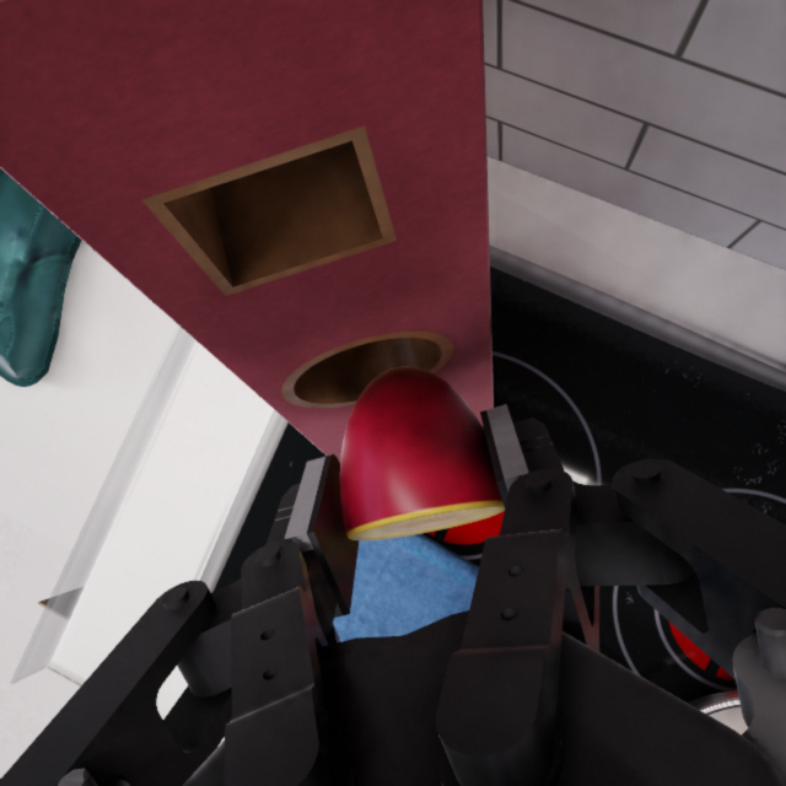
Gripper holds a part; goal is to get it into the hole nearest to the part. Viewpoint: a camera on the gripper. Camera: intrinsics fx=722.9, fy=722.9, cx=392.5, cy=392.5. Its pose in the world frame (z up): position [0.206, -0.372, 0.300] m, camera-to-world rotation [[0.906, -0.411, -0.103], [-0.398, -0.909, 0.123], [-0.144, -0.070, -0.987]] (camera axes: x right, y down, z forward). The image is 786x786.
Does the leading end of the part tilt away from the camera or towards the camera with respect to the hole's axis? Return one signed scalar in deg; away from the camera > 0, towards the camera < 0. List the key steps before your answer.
Leading end at (397, 369)
30 mm back along its center line: (420, 484)
If it were straight, that would be at (431, 481)
The difference has a component of 0.6 px away from the camera
At about 0.76 px/mm, that's 0.6 / 0.76 = 0.8 mm
Its tail end leans asin(0.8 / 30) = 2° that way, so its leading end points towards the camera
Final answer: -2

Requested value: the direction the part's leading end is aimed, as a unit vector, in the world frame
[0.20, 0.96, -0.19]

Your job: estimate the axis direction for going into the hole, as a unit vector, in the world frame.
[0.10, 0.97, -0.20]

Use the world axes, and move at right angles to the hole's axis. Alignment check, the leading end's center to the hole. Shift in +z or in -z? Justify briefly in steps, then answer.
Move right ≈ -7.3 mm, along [0.98, -0.13, -0.12]
Move away from the camera ≈ -1.8 mm, along [-0.15, -0.19, -0.97]
z: -7.3 × -0.12 + -1.8 × -0.97 = 2.6 mm
Final answer: +z

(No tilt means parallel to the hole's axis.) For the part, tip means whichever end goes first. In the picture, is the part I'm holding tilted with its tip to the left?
No

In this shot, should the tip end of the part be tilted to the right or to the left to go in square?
It should be tilted to the left.

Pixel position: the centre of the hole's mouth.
(368, 373)

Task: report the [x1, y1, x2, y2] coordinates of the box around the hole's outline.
[293, 337, 441, 403]

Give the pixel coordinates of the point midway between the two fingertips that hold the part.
(418, 476)

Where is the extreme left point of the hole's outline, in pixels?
(295, 394)

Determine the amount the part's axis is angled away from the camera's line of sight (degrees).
72

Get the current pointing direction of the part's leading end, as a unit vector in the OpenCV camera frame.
[-0.18, -0.94, 0.29]

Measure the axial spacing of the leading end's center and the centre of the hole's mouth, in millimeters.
0.6

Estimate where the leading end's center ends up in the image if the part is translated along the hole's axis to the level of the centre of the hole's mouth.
(397, 367)

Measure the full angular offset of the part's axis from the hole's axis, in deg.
6
